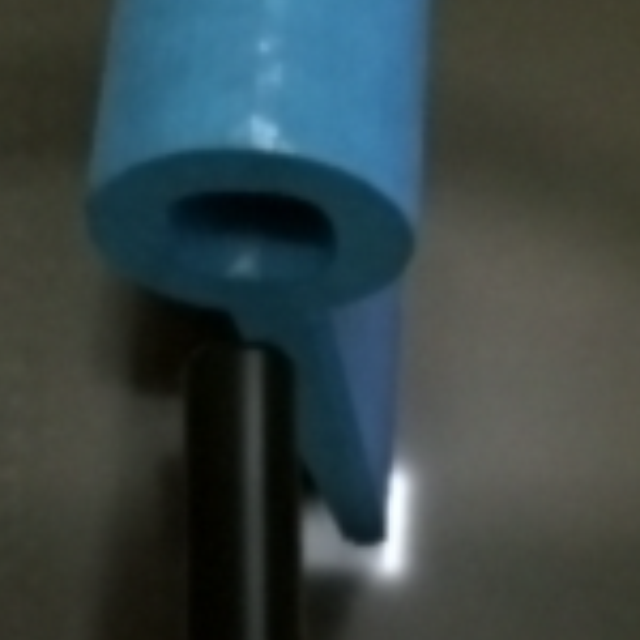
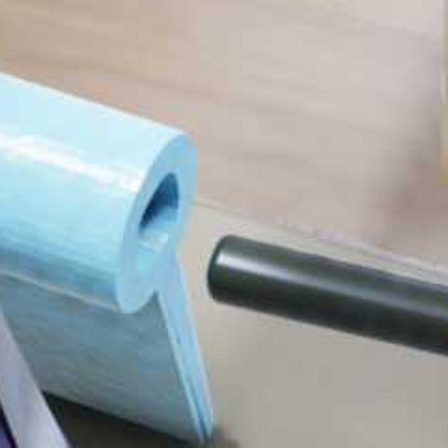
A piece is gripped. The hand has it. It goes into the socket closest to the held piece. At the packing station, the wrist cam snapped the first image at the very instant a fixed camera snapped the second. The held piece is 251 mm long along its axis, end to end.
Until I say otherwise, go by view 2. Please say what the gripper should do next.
Tilt the piece's tail end 5° down in the image and 3° closer to the camera, pivoting on its leading end. Shift the piece 0.003 m up in the image and 0.004 m closer to the camera. Then guide it straight in.
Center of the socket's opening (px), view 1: (249, 237)
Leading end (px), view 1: (240, 357)
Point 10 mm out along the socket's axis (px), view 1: (237, 364)
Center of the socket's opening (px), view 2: (157, 223)
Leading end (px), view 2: (212, 265)
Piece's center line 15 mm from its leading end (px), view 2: (332, 293)
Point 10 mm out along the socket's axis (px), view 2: (233, 248)
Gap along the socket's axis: 0.007 m
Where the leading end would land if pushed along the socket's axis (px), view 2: (158, 247)
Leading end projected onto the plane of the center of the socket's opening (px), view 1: (248, 268)
